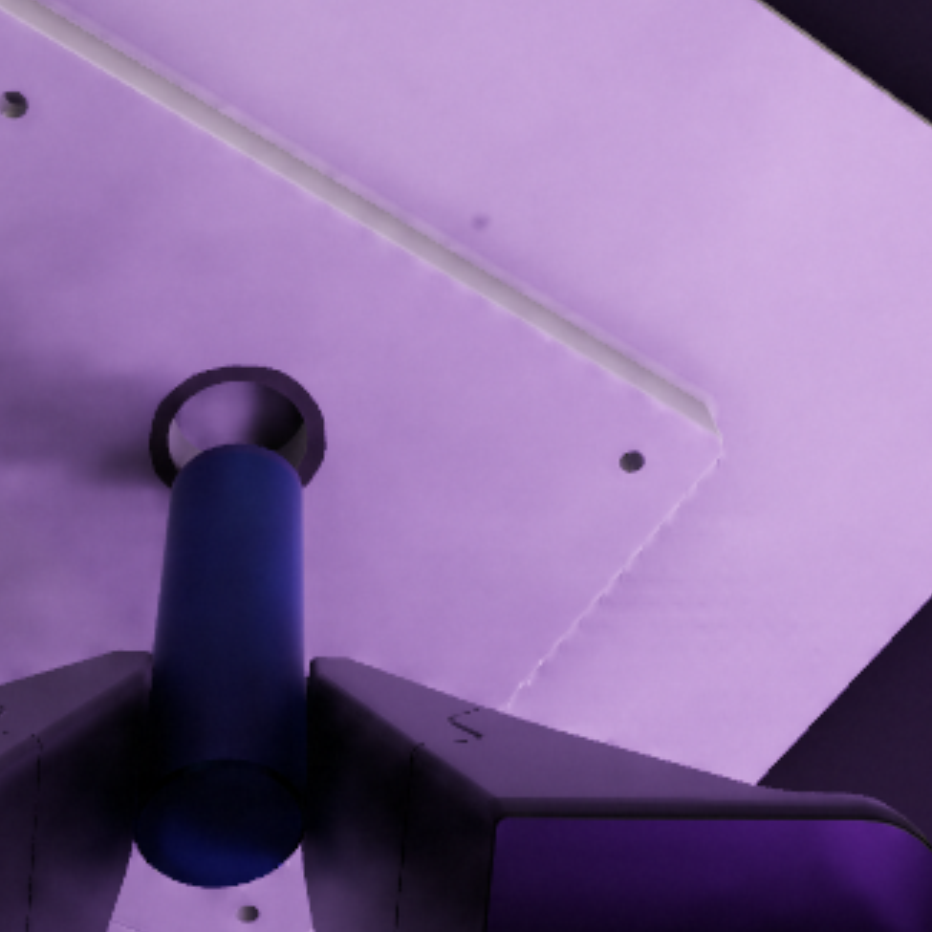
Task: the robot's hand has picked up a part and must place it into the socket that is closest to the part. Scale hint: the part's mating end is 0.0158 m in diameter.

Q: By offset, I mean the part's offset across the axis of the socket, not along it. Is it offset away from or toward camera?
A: Away
